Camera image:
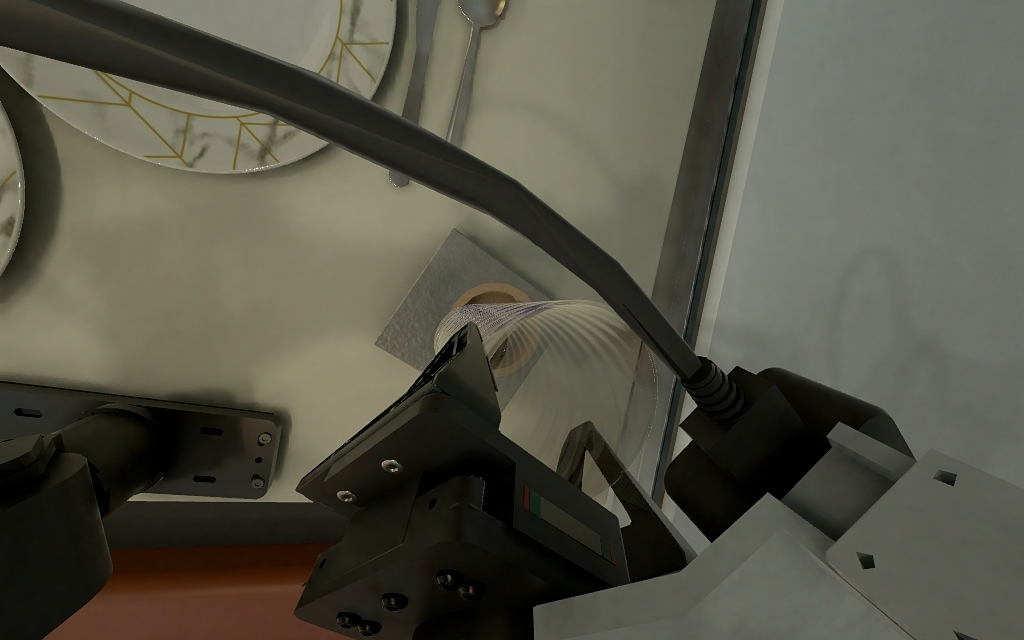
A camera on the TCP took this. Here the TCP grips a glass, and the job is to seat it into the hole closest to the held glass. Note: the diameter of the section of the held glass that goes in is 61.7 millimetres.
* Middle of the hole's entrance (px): (494, 331)
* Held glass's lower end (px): (471, 341)
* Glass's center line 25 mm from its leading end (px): (481, 348)
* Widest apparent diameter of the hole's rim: 80 px
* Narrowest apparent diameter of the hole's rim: 77 px
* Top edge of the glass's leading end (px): (470, 304)
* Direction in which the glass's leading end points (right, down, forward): [-0.37, -0.12, 0.92]

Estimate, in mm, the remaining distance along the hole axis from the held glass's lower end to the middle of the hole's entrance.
Unclear at this size: roughly 0 to 13 mm. A closer look would settle it.
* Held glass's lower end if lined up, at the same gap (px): (496, 332)
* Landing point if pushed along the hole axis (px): (470, 339)

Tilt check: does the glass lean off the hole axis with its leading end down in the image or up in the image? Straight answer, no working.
Down

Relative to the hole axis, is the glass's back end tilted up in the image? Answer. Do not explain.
Yes

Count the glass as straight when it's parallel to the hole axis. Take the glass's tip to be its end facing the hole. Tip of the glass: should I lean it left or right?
Right.

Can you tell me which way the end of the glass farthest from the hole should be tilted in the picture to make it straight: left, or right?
Left

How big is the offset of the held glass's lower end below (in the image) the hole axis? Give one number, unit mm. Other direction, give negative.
6

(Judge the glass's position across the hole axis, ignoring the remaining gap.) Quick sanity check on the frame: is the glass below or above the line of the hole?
Below

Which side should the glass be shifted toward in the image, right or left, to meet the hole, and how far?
Right, 19 mm

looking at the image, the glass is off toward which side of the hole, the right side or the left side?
the left side
